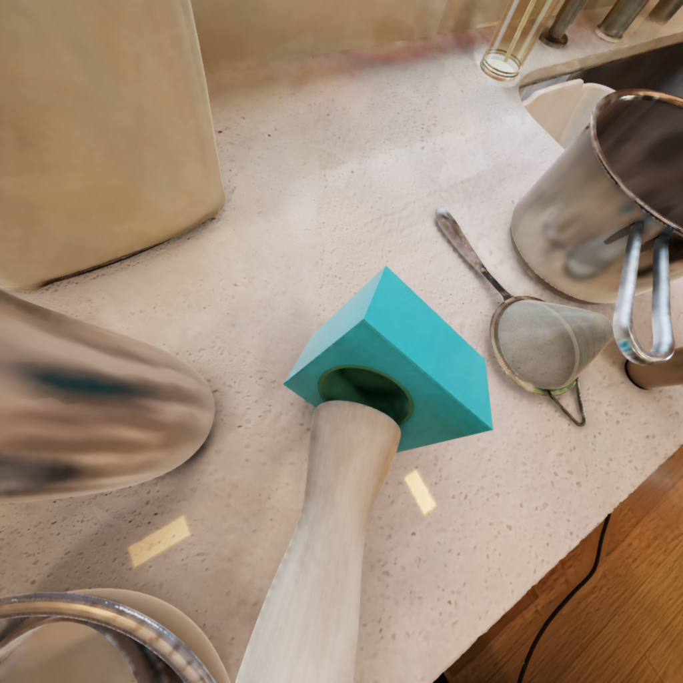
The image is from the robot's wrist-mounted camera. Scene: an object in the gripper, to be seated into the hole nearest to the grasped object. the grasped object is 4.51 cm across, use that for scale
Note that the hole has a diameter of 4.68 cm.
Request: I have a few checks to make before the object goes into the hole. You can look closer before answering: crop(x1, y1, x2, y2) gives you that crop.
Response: crop(190, 270, 590, 670)
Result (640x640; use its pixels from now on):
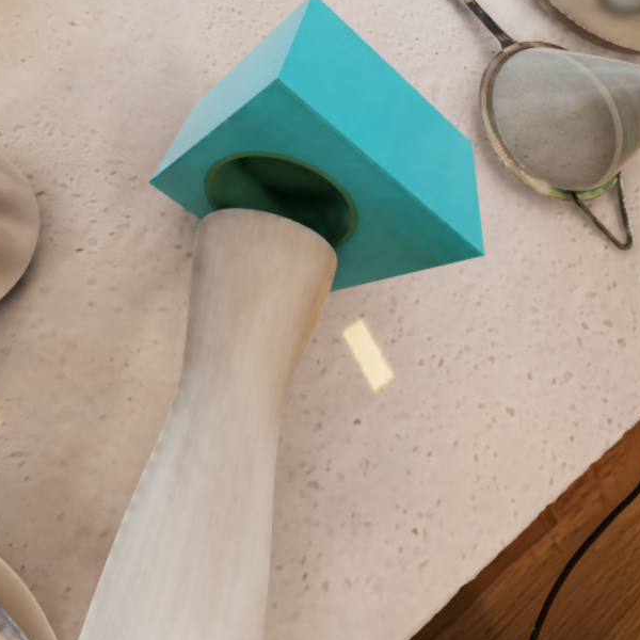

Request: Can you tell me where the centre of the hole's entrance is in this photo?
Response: [277, 206]

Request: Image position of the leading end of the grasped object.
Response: [267, 237]

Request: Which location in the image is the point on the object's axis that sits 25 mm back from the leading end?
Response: [248, 318]

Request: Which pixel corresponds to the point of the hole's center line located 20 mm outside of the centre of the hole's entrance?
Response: [260, 261]

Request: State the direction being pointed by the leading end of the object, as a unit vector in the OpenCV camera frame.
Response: [0.27, -0.76, 0.59]

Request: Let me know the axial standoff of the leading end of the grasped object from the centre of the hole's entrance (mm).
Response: 6.9

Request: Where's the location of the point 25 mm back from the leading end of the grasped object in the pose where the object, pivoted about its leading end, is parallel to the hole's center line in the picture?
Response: [244, 312]

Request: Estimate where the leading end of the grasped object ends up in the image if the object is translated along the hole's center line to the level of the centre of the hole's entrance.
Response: [273, 220]

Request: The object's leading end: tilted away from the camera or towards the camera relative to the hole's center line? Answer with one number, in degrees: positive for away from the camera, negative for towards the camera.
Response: -9

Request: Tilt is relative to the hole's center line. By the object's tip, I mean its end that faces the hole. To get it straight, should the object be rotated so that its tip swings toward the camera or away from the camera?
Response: Away from the camera

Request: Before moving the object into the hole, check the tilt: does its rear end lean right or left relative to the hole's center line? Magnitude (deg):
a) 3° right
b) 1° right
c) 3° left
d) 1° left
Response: a

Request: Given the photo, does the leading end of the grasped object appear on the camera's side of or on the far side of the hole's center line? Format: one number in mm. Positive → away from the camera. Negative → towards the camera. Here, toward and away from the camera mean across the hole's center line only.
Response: 8.3

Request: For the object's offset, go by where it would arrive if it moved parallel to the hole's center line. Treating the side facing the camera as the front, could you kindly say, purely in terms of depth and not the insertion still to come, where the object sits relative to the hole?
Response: Behind it
